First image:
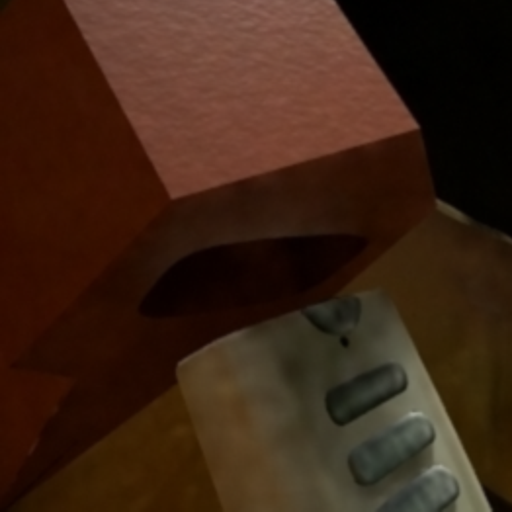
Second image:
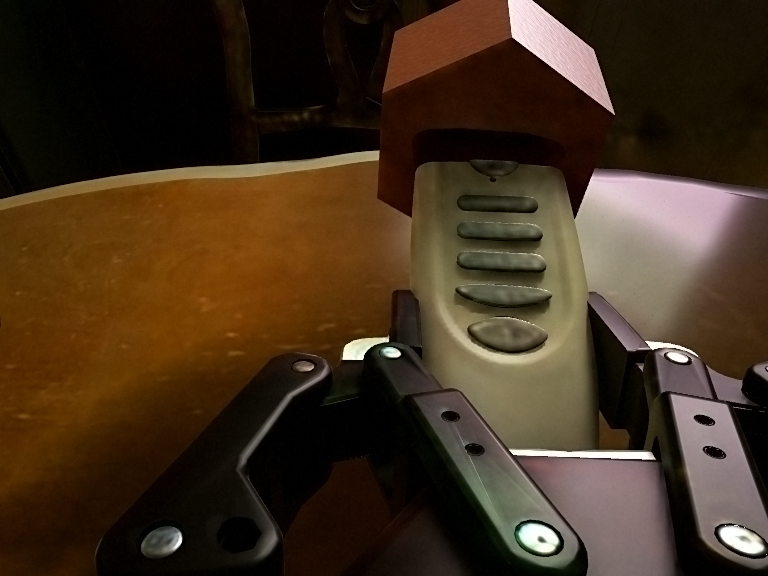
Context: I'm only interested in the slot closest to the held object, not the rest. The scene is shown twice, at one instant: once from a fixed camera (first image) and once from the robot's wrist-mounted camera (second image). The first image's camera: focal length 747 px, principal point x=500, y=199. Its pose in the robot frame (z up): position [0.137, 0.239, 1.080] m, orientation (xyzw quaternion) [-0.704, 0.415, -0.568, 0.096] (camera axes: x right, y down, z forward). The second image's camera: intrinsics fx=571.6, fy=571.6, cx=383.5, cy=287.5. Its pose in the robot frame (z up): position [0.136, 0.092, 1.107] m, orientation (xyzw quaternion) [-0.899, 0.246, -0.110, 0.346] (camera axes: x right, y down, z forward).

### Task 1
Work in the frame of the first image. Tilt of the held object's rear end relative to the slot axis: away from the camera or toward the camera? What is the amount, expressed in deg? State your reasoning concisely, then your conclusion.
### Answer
If it were straight, the held object would be seen about 74° from end-on
It's seen about 85° from end-on
Its rear end leans 85 - 74 = 11° away from the camera, so its leading end points toward the camera
Answer: 11° away
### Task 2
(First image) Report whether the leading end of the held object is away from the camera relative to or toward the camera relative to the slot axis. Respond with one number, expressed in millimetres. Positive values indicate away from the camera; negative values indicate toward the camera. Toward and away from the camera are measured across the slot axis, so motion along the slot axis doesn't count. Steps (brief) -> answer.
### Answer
The first image: leading end at x=287, y=319, slot at x=265, y=273
The second image: leading end at x=486, y=180, slot at x=485, y=161
Let g be the gap along the axis, d the offset away from the first image's camera, and s the offset to the right in the first image
s ≈ -0.6 mm
In the first image it looks 9.5 mm out along the axis: 0.94 g + 0.34 d = 9.5
In the second image it looks -0.1 mm across the axis (right is positive): 0.65 d + 0.76 s = -0.1
Solving: g = 9.9 mm, d = 0.5 mm
Answer: 0.5
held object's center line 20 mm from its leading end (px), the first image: x=329, y=419
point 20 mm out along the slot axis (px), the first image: x=316, y=363
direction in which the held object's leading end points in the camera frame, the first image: [-0.42, -0.90, 0.12]
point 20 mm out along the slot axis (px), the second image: x=487, y=197
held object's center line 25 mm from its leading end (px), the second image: x=490, y=241
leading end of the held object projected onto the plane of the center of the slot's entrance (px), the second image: x=485, y=163
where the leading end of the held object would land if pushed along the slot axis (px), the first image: x=262, y=276
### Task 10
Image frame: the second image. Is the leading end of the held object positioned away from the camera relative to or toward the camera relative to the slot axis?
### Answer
away
